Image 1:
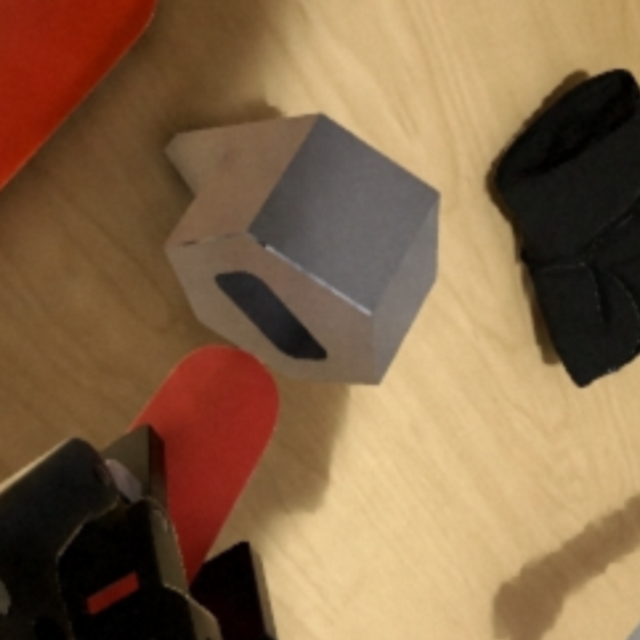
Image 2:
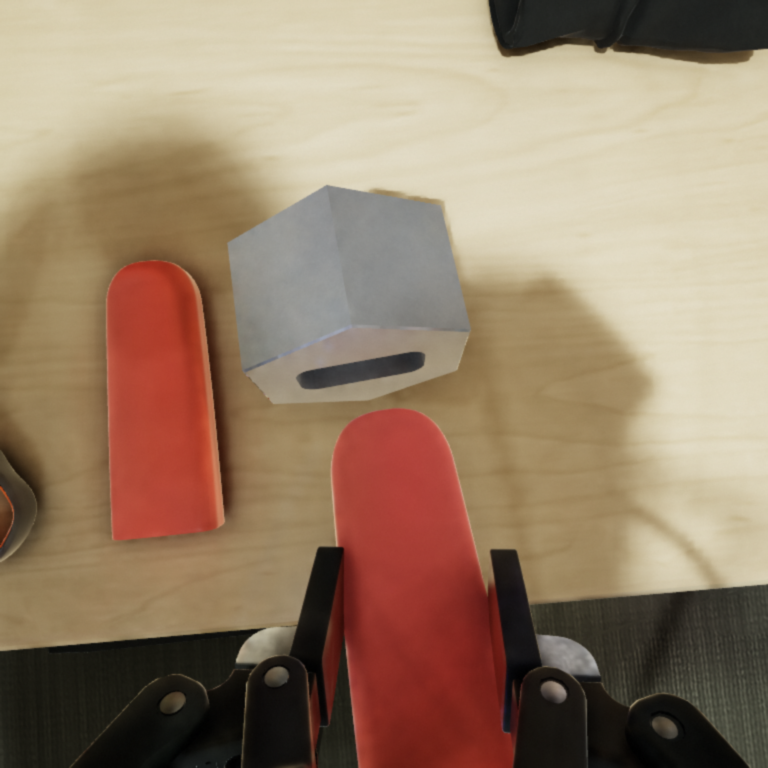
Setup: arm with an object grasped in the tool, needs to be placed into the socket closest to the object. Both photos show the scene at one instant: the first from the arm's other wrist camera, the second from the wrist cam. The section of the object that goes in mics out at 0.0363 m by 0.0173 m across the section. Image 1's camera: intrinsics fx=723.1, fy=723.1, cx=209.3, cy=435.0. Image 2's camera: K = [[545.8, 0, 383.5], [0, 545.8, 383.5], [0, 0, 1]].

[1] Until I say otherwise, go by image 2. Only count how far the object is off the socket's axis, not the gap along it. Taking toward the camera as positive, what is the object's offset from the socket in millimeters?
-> -3.3 mm
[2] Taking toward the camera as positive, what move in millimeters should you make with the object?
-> 3.3 mm
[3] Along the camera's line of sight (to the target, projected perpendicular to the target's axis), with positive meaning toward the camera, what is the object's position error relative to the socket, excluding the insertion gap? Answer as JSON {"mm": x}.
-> {"mm": -3.3}
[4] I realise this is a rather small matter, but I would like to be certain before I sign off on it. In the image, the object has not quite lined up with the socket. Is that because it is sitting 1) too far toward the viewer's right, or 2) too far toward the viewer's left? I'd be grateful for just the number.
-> 1
